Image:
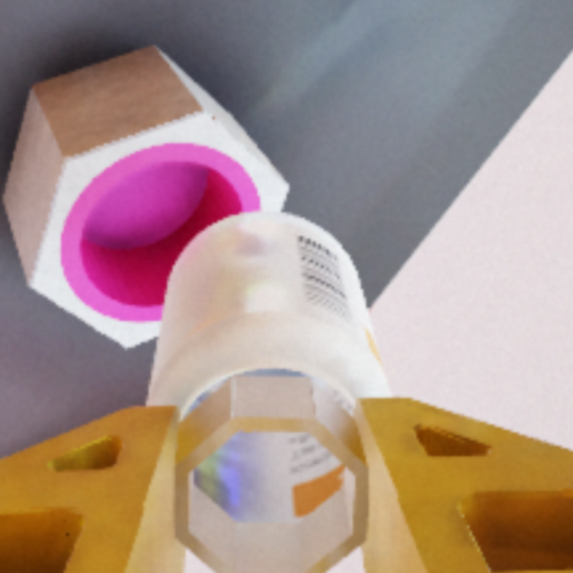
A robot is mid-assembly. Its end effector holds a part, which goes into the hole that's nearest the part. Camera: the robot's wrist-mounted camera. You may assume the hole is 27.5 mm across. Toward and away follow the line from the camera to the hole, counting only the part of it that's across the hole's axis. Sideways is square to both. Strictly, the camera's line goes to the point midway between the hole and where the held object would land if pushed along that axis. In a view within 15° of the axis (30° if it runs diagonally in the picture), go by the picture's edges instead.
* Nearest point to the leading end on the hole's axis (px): (230, 356)
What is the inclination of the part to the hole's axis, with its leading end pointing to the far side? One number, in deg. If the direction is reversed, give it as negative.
20
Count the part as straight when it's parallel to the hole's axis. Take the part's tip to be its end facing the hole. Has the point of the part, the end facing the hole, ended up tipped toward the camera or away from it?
Away from it
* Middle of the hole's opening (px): (164, 236)
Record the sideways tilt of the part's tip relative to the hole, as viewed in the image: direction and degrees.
Right, 14°
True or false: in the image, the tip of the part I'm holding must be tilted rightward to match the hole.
False
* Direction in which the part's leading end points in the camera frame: [0.00, -0.25, 0.97]
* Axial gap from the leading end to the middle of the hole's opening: 30.8 mm
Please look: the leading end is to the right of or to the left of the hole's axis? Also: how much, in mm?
Right, 7.7 mm
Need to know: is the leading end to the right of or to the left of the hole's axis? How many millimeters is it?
Right, 7.7 mm
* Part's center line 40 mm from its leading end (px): (272, 490)
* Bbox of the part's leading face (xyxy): [166, 207, 359, 385]
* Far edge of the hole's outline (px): (198, 291)
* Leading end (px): (263, 298)
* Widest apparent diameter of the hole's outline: 172 px
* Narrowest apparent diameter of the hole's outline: 136 px
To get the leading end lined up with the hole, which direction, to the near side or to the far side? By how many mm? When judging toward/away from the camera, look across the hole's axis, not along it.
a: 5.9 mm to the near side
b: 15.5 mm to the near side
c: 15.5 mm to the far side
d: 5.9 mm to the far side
d
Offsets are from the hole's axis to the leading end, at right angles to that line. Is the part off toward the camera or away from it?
toward
